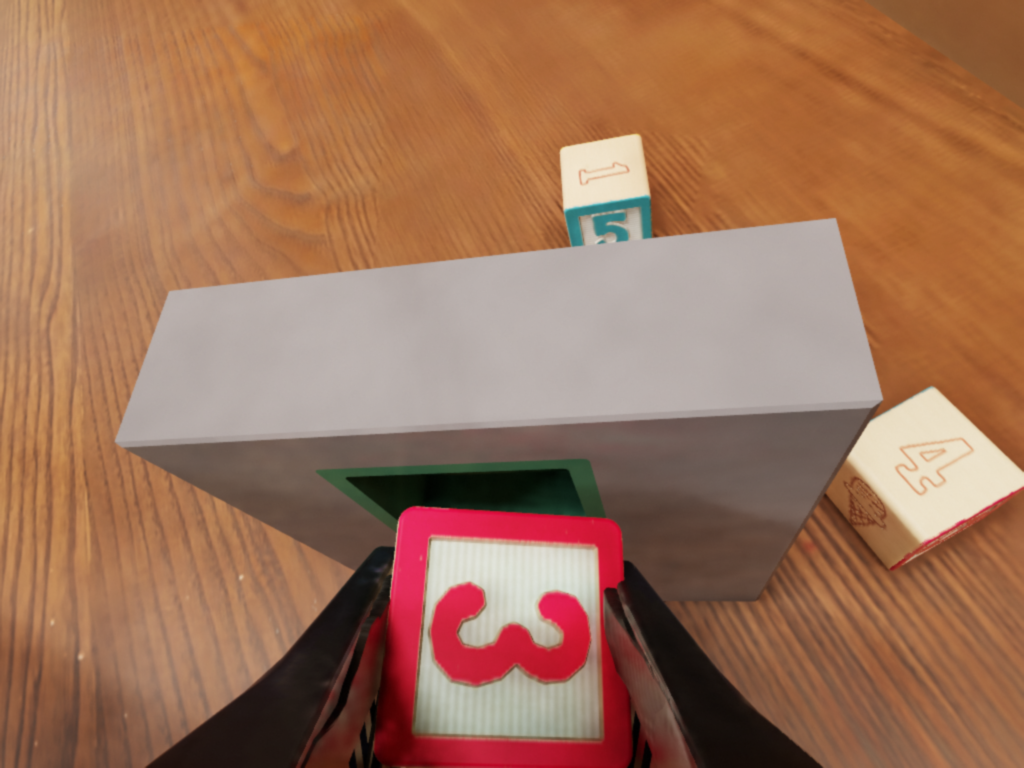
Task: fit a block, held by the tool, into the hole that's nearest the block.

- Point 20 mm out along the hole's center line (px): (473, 631)
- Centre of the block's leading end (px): (500, 539)
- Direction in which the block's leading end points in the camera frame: [0.03, -0.88, 0.47]
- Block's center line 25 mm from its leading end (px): (494, 723)

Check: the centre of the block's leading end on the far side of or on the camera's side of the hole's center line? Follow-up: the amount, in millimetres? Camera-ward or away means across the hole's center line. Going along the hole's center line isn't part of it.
Camera's side, 11.4 mm
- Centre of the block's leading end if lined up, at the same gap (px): (478, 555)

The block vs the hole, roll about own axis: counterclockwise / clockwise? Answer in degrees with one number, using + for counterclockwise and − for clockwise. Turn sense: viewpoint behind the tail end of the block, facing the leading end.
-19.2

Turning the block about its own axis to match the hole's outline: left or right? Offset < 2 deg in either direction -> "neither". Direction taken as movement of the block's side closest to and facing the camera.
Left
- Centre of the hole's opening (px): (481, 509)

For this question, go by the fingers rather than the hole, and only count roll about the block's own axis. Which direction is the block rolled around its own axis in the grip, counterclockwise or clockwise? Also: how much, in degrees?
Clockwise, 6.3 deg
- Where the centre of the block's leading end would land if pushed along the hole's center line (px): (503, 489)

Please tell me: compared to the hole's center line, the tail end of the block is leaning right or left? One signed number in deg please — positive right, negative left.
0.8
